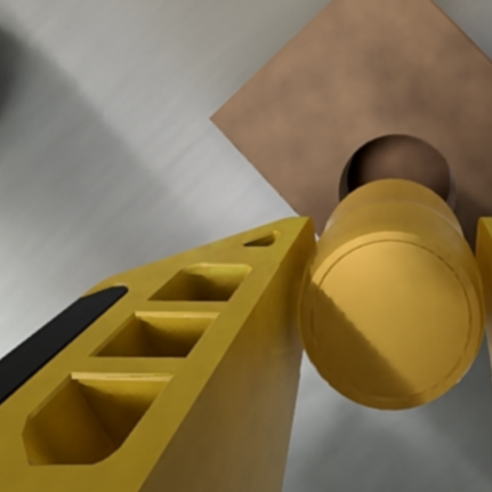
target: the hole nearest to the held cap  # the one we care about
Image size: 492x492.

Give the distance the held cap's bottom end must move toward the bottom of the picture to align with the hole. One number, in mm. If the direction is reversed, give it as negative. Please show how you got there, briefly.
Leading end at [393, 248], hole at [397, 193]
Gap along the axis ≈ 33.5 mm
Pushed straight in, it lands at [396, 212]
Its miss has a component of 19.8 px toward the bottom of the picture
Scale that way ≈ 3.19 px/mm
Offset = 19.8 / 3.19 = 6.2 mm
Answer: -6.2

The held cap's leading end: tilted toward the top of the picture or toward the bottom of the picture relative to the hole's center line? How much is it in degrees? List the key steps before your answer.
Leading end at [393, 248]
30 mm back along its center line: [391, 309]
If it were straight, that would be at [387, 306]
The difference has a component of 3.1 px toward the bottom of the picture
At about 5.81 px/mm, that's 3.1 / 5.81 = 0.5 mm
Its back end leans asin(0.5 / 30) = 1° that way, so its leading end points toward the top of the picture
Answer: Up, 1 degree

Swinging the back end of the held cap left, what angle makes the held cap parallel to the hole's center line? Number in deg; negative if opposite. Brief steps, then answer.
Leading end at [393, 248]
30 mm back along its center line: [391, 309]
If it were straight, that would be at [387, 306]
The difference has a component of 3.7 px right
At about 5.73 px/mm, that's 3.7 / 5.73 = 0.6 mm
Its back end leans asin(0.6 / 30) = 1° that way, so its leading end points left
Answer: 1

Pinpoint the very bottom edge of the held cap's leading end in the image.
[393, 318]

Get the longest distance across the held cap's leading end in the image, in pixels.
141 px

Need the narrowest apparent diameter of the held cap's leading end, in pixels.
139 px

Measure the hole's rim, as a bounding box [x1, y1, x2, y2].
[338, 134, 456, 252]

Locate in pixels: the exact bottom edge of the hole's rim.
[397, 252]
